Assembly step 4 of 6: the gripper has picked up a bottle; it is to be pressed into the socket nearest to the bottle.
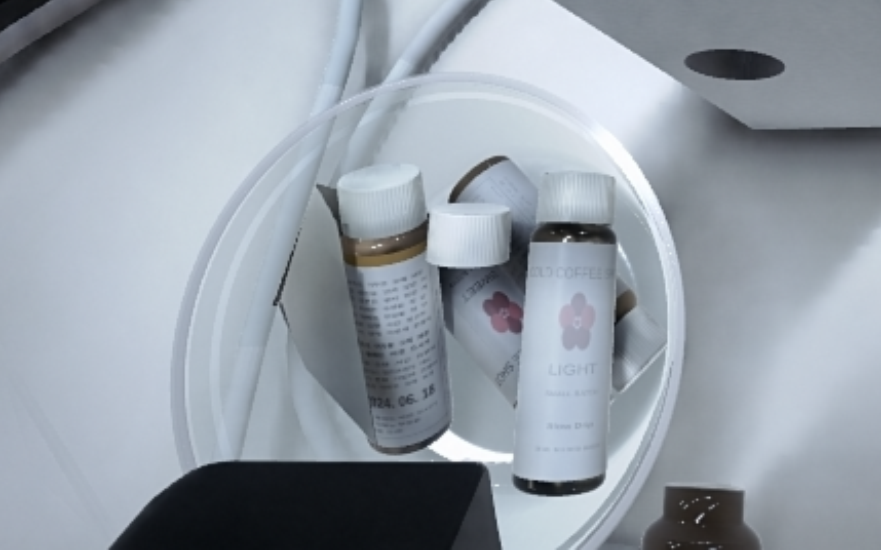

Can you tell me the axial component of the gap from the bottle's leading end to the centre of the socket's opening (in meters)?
0.0899 m
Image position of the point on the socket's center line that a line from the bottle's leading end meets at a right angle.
[707, 480]
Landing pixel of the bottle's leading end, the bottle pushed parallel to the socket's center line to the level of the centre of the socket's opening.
[732, 57]
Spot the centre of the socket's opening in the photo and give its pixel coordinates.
[734, 65]
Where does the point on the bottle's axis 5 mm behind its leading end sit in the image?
[703, 516]
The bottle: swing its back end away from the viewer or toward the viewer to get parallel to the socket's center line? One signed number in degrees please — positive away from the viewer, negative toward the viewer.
5
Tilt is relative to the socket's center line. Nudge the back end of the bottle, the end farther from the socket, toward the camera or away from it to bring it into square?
Away from it
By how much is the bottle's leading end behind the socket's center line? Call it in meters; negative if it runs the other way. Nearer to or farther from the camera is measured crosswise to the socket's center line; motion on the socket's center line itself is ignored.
-0.0062
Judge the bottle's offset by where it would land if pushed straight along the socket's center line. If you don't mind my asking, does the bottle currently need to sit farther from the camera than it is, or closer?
farther
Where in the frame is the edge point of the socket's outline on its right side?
[785, 68]
